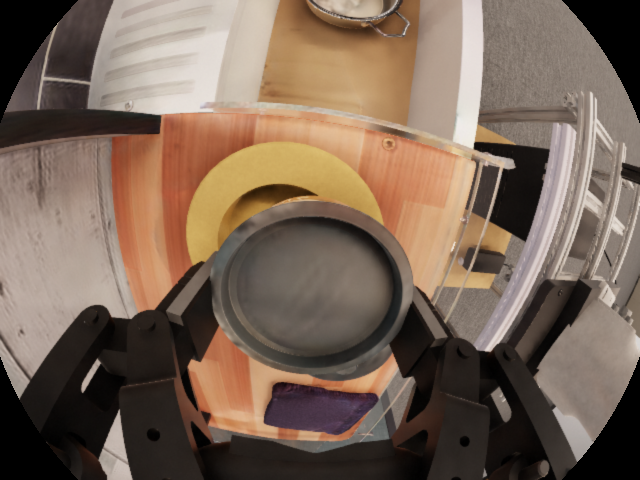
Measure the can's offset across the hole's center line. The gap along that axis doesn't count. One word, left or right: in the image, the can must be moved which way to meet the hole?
left
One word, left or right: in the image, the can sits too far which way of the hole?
right
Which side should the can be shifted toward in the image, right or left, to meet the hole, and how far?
Left, 14.7 mm
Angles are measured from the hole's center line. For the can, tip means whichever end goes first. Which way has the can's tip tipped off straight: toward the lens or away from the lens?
Away from the lens, by 3°.
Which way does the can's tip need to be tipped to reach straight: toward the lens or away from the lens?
Toward the lens, by 3°.
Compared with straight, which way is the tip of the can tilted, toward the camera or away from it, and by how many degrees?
Away from the camera, 3°
